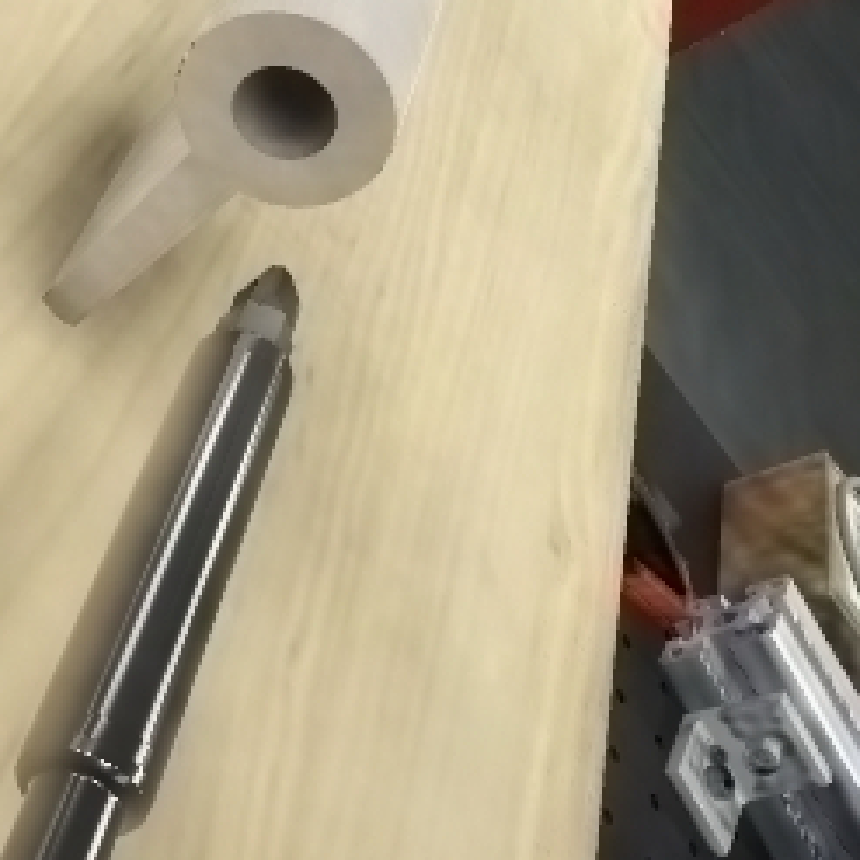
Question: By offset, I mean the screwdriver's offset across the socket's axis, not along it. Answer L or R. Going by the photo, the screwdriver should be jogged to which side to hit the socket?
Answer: L
